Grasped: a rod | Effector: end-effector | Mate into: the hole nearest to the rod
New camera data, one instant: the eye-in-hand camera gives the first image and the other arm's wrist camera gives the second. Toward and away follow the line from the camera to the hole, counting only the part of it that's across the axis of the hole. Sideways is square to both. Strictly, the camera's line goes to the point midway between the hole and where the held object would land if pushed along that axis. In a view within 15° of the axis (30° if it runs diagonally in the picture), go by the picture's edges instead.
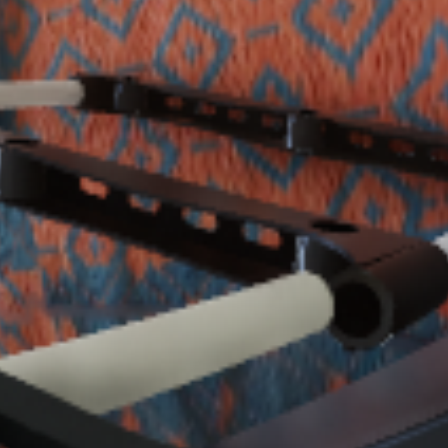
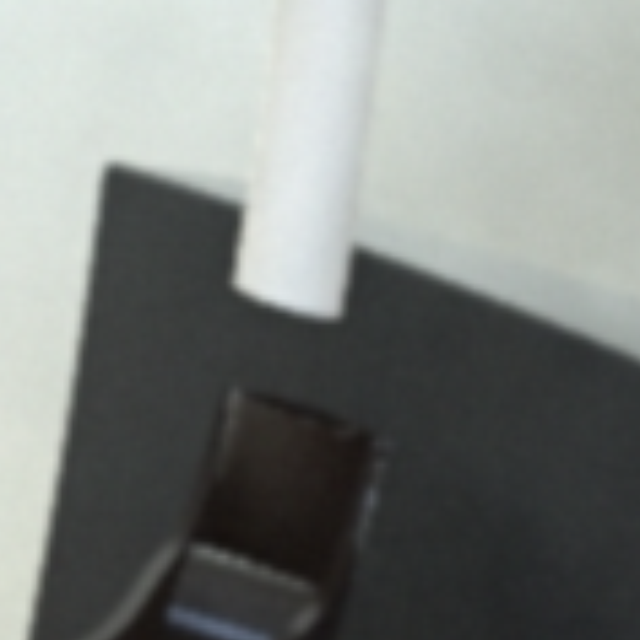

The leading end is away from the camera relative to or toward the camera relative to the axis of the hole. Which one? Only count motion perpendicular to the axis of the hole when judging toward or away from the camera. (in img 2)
Toward
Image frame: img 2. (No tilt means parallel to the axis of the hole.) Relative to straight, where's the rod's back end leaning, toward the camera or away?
It's leaning toward the camera.
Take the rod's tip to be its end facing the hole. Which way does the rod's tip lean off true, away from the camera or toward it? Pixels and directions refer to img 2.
Away
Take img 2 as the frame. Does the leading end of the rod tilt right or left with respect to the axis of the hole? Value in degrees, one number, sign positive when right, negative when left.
0
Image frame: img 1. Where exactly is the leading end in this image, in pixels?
(307, 301)
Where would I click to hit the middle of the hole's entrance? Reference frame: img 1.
(355, 309)
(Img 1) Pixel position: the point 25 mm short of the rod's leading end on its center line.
(229, 329)
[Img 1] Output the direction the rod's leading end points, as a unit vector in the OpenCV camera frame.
[0.63, 0.03, 0.78]
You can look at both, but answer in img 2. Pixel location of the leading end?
(287, 298)
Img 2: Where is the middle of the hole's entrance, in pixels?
(304, 413)
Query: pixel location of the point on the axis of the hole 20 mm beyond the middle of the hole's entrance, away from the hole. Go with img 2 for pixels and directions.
(331, 260)
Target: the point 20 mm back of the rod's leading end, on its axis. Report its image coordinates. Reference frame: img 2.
(311, 143)
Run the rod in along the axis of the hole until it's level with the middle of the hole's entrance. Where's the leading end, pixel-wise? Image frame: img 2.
(269, 406)
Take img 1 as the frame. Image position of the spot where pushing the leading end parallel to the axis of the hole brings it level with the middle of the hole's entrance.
(340, 287)
